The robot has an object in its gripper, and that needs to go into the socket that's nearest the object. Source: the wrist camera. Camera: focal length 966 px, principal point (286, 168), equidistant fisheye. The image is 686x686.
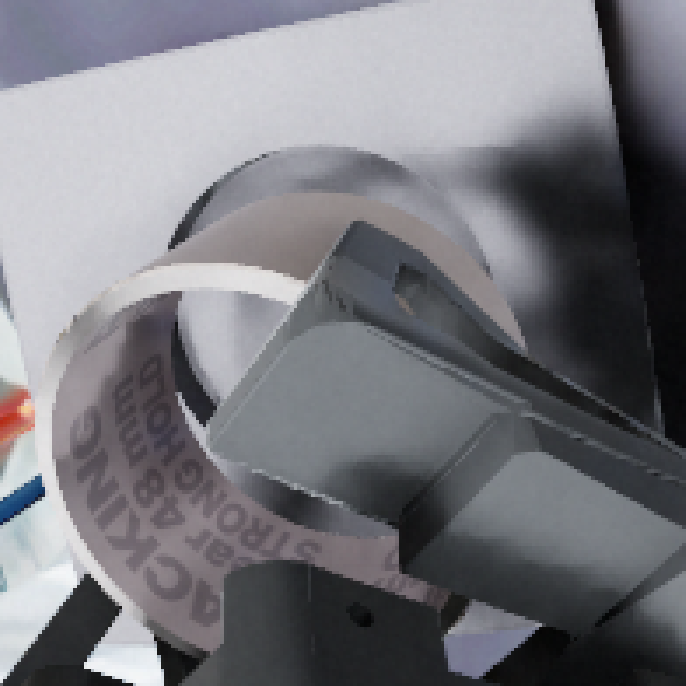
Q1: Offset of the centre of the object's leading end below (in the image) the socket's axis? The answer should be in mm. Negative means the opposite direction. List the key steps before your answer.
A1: Leading end at (333, 385), socket at (321, 321)
Gap along the axis ≈ 31.1 mm
Pushed straight in, it lands at (358, 349)
Its miss has a component of 25.8 px toward the bottom of the picture
Scale that way ≈ 4.01 px/mm
Offset = 25.8 / 4.01 = 6.4 mm
Answer: 6.4
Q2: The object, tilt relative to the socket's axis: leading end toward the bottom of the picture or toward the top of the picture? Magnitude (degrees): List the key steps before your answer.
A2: Leading end at (333, 385)
30 mm back along its center line: (281, 451)
If it were straight, that would be at (301, 431)
The difference has a component of 23.3 px toward the bottom of the picture
At about 5.09 px/mm, that's 23.3 / 5.09 = 4.6 mm
Its back end leans asin(4.6 / 30) = 9° that way, so its leading end points toward the top of the picture
Answer: Up, 9°
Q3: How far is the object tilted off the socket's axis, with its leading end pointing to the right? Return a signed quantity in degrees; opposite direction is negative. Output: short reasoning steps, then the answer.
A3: Leading end at (333, 385)
30 mm back along its center line: (281, 451)
If it were straight, that would be at (301, 431)
The difference has a component of 20.8 px to the left
At about 5.35 px/mm, that's 20.8 / 5.35 = 3.9 mm
Its back end leans asin(3.9 / 30) = 7° that way, so its leading end points to the right
Answer: 7
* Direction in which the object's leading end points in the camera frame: [0.36, -0.21, 0.91]
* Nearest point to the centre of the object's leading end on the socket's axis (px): (290, 353)
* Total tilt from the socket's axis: 12°
